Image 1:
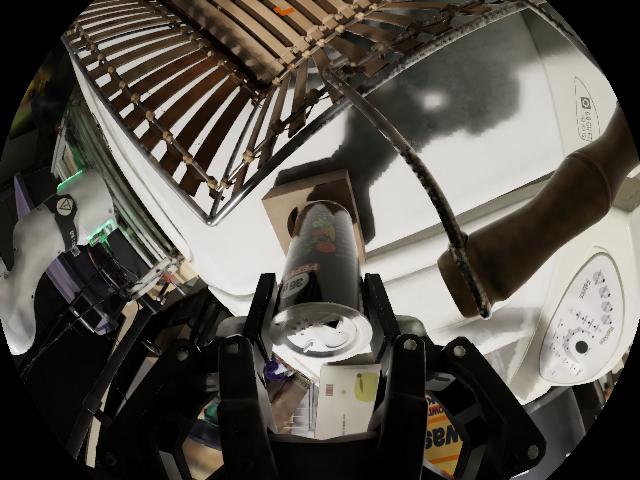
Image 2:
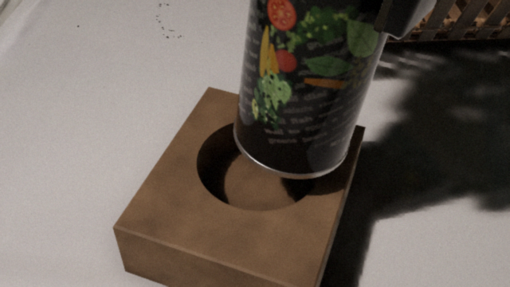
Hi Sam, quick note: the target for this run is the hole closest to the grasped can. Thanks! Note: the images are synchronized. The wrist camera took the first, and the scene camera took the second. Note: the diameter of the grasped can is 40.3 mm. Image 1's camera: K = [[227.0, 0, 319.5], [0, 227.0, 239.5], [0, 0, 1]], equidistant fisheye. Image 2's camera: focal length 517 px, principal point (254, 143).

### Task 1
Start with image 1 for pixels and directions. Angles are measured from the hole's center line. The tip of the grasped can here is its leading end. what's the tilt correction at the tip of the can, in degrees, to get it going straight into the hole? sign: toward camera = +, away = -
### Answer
+2.6°
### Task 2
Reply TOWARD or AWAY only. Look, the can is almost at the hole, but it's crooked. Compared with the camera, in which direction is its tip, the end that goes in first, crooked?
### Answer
AWAY
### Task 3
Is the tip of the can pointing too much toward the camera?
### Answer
No
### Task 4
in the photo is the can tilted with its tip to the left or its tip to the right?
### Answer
left
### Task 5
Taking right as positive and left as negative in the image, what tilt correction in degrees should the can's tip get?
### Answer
4.3°
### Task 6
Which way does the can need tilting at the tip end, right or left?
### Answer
Right
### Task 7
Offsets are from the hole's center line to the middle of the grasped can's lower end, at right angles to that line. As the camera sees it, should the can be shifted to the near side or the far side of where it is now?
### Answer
the far side
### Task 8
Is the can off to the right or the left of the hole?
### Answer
It's off to the right.
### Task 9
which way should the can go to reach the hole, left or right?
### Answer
left
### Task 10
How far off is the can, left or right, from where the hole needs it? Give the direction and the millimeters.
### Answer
6 mm right
